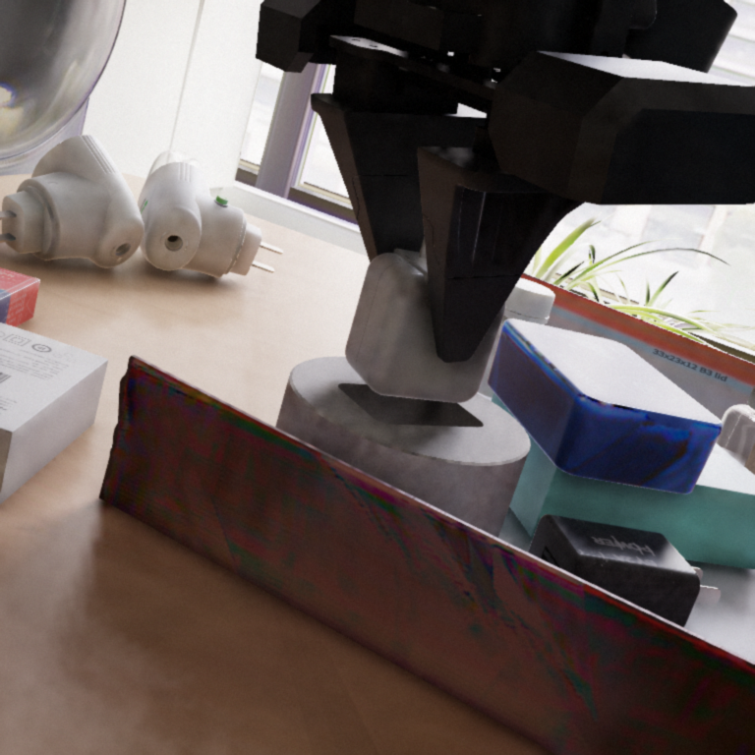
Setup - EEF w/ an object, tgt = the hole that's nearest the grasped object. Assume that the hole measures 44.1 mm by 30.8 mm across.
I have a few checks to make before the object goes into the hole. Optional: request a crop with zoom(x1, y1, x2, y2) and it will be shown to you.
zoom(220, 230, 550, 560)
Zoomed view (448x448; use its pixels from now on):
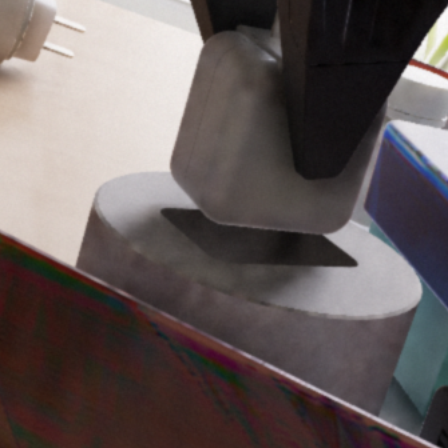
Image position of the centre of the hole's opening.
(259, 237)
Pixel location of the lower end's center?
(253, 211)
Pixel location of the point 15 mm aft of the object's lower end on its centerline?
(270, 155)
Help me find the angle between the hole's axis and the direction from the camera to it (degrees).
71
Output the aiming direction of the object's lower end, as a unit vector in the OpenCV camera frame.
[-0.27, 0.91, 0.32]
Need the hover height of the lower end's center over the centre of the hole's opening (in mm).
3.4
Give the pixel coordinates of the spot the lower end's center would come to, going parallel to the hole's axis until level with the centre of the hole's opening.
(249, 224)
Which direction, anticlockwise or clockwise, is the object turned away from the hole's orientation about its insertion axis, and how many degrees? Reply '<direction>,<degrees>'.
clockwise,8
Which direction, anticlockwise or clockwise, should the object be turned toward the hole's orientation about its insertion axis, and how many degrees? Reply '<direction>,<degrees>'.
anticlockwise,8
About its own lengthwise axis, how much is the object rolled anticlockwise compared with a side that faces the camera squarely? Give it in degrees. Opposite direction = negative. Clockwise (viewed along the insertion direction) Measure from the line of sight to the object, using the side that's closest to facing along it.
+30
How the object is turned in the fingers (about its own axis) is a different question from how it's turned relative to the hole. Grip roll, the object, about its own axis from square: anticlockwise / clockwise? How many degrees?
8 degrees clockwise
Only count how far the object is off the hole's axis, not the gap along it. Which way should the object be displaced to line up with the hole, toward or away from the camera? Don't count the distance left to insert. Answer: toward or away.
toward
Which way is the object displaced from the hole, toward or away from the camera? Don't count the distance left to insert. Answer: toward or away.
away
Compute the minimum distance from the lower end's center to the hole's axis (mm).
8.2
